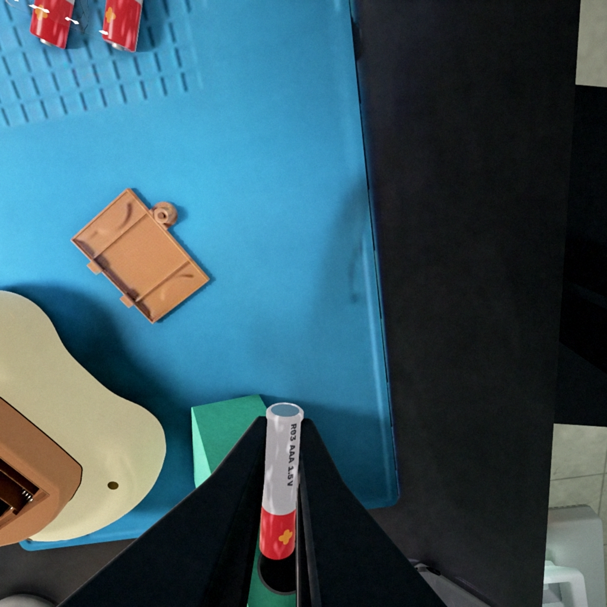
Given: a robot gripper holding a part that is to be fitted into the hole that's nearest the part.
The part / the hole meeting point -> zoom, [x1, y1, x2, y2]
[210, 417, 400, 607]
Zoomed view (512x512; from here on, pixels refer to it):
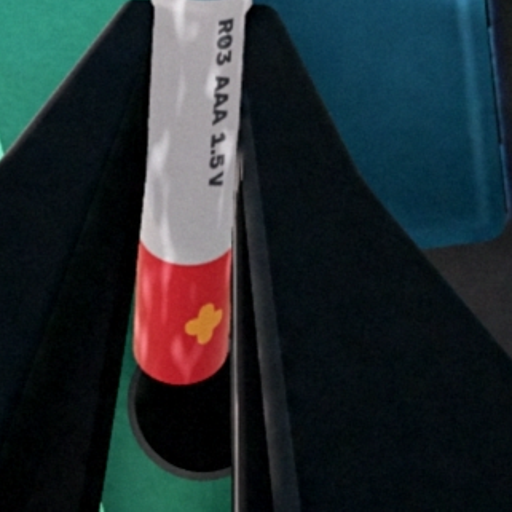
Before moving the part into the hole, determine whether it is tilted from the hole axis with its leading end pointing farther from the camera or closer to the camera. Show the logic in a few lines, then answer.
If it were straight, the part would be seen about 36° from end-on
It's seen about 47° from end-on
Its tail end leans 47 - 36 = 11° farther from the camera, so its leading end points closer to the camera
Answer: Closer
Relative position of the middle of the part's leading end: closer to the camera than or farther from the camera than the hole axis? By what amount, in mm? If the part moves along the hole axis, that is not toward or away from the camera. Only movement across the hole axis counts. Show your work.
Leading end at x=180, y=357, hole at x=203, y=398
Gap along the axis ≈ 2.1 mm
Pushed straight in, it lands at x=179, y=370
Its miss has a component of 26.1 px farther from the camera
Scale that way ≈ 9.16 px/mm
Offset = 26.1 / 9.16 = 2.8 mm
Answer: Farther, 2.8 mm
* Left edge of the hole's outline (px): x=134, y=393
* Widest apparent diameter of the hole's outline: 139 px
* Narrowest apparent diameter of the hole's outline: 136 px
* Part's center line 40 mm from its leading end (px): x=200, y=17
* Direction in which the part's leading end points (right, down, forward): [-0.06, 0.99, 0.15]
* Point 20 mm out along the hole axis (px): x=213, y=262
